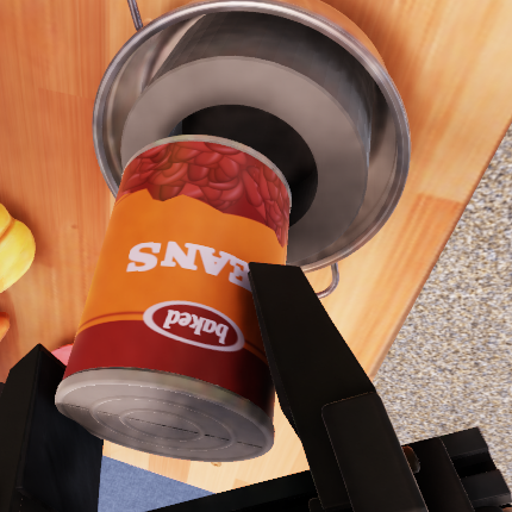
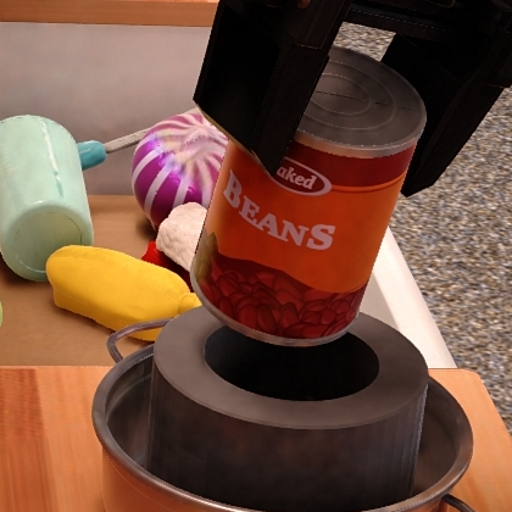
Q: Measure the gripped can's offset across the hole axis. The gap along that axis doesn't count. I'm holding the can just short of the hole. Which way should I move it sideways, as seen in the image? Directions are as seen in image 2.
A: Right.

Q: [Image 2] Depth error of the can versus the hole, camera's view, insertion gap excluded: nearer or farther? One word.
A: farther

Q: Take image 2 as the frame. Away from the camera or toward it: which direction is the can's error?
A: Away from the camera.

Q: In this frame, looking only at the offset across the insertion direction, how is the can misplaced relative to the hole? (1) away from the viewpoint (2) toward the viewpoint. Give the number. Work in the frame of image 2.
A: 1

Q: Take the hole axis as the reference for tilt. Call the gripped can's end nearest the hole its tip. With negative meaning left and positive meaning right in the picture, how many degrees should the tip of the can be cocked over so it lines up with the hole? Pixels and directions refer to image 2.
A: 10°

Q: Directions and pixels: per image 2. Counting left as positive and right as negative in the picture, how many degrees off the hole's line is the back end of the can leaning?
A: -10°

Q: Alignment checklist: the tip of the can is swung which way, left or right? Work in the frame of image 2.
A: left

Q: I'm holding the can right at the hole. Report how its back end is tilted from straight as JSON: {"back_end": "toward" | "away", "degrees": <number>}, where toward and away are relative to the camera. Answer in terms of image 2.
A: {"back_end": "toward", "degrees": 11}

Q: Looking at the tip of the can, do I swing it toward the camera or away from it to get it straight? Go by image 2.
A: Toward
